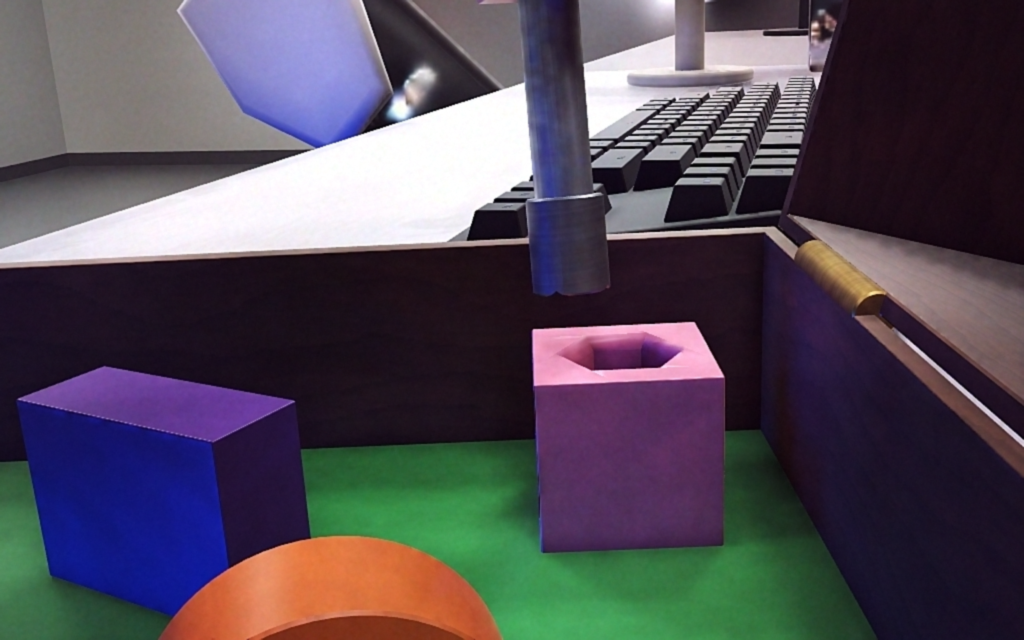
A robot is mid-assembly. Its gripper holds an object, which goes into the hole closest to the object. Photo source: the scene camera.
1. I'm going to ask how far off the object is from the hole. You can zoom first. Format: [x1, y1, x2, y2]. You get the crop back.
[400, 0, 850, 450]
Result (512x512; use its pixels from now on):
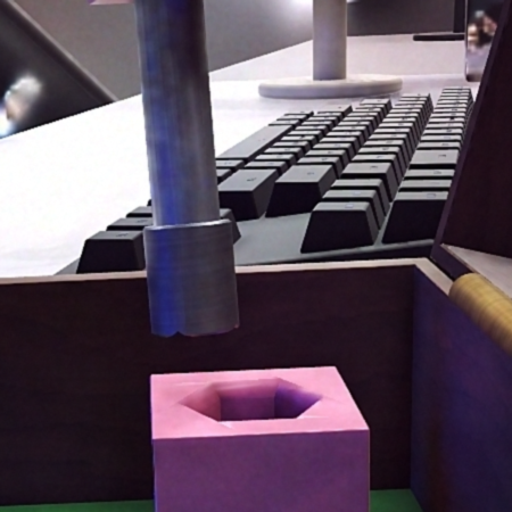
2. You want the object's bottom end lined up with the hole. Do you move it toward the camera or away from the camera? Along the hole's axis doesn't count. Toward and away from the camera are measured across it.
Toward
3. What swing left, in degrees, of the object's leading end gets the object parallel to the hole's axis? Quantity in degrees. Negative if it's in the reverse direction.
2.9
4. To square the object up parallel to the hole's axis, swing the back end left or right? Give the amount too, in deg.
2.9° right
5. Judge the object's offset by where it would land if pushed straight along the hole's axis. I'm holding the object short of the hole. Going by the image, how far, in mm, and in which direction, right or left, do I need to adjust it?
6.8 mm, right
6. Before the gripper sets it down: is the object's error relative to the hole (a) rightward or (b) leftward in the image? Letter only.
b
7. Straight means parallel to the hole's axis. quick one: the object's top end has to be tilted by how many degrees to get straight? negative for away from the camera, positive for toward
+8.3°
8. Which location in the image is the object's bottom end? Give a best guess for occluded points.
(195, 331)
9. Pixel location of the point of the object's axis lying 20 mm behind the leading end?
(182, 176)
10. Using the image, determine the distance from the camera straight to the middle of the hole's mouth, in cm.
15.8 cm
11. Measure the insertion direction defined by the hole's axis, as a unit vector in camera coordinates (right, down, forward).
[0.05, 0.96, 0.28]
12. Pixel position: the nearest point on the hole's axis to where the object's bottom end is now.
(249, 335)
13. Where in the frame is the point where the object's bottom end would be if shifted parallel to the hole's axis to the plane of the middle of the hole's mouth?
(197, 394)
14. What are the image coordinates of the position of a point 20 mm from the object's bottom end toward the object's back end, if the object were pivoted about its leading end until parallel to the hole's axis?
(190, 177)
